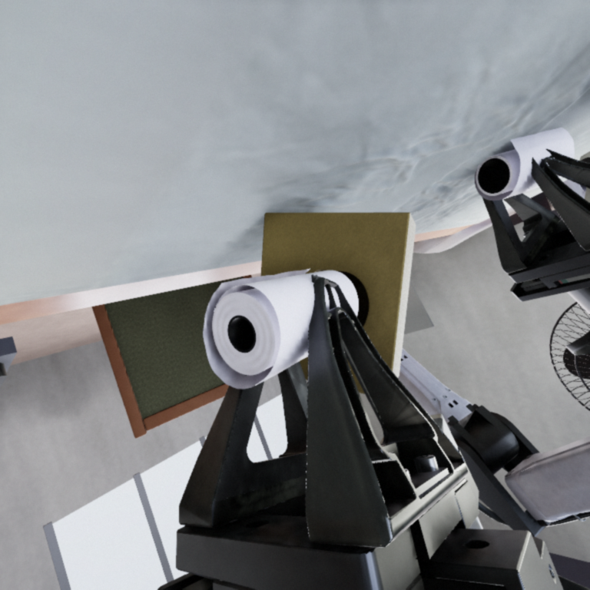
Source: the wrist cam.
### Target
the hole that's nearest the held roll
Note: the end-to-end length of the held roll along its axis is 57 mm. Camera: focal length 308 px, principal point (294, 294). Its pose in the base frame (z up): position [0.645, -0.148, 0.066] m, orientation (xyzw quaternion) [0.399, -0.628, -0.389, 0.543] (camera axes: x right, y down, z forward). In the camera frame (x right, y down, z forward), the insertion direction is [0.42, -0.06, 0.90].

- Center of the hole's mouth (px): (329, 309)
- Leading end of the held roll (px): (322, 307)
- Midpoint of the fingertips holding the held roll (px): (294, 298)
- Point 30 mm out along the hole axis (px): (305, 317)
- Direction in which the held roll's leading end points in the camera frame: [0.55, -0.14, 0.82]
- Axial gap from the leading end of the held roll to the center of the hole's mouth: 7.2 mm
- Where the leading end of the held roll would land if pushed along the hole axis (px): (327, 305)
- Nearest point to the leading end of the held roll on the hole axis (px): (324, 311)
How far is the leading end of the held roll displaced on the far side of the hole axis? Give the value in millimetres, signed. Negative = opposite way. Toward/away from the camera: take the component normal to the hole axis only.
0.4
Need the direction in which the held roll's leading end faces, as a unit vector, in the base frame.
[-0.85, -0.52, -0.01]
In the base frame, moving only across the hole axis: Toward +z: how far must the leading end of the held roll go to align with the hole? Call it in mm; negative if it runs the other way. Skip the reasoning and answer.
2.1
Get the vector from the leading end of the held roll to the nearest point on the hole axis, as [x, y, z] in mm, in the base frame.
[0.1, -0.2, 2.1]
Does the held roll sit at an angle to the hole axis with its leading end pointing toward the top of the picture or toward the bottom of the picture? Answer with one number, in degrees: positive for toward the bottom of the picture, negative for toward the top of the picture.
-1
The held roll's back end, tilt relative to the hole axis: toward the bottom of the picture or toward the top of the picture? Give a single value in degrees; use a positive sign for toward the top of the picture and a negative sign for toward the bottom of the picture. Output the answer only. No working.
-1
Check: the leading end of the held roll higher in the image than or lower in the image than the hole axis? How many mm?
2.1 mm higher
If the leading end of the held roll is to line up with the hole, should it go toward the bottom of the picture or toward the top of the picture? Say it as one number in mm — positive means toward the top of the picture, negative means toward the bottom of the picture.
-2.1
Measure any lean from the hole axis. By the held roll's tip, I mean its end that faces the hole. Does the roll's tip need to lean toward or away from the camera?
It needs to lean away from the camera.
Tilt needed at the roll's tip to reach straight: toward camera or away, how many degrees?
Away, 10°
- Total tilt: 10°
